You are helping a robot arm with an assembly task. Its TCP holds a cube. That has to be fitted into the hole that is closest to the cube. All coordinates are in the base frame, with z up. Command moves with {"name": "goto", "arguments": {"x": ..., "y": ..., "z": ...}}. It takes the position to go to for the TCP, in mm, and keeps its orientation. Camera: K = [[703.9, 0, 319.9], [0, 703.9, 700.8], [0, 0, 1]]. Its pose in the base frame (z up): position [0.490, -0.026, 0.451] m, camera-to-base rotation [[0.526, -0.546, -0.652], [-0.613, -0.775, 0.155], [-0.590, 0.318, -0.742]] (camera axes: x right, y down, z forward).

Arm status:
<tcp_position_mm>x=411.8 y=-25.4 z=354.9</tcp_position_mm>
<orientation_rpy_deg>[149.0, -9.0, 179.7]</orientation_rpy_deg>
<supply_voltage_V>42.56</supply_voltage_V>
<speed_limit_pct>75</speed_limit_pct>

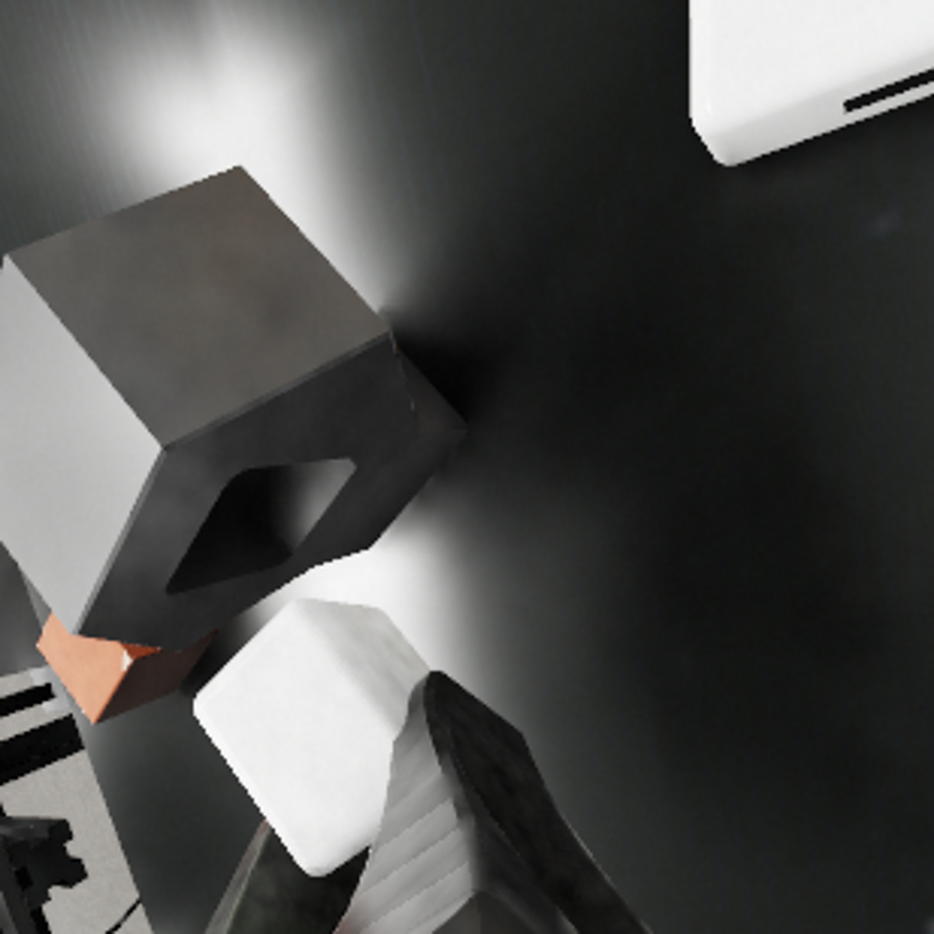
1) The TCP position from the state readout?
x=411.8 y=-25.4 z=354.9

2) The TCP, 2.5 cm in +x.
{"name": "goto", "arguments": {"x": 436.8, "y": -25.4, "z": 354.9}}
